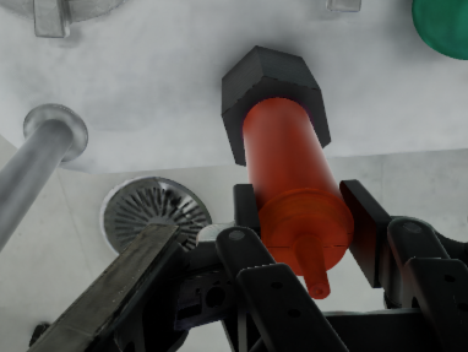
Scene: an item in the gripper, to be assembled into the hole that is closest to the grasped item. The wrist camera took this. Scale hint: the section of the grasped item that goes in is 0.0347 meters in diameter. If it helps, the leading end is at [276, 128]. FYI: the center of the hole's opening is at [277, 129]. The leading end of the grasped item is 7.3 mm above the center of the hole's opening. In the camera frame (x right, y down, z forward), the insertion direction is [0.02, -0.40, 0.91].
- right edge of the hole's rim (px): [310, 120]
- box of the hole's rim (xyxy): [242, 97, 311, 159]
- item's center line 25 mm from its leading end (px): [282, 150]
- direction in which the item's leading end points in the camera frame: [0.01, -0.41, 0.91]
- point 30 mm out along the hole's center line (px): [283, 155]
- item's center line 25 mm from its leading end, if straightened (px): [281, 150]
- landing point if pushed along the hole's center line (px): [274, 122]
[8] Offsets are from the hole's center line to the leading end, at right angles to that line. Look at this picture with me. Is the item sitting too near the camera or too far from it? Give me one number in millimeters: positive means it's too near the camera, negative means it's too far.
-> +4.1 mm
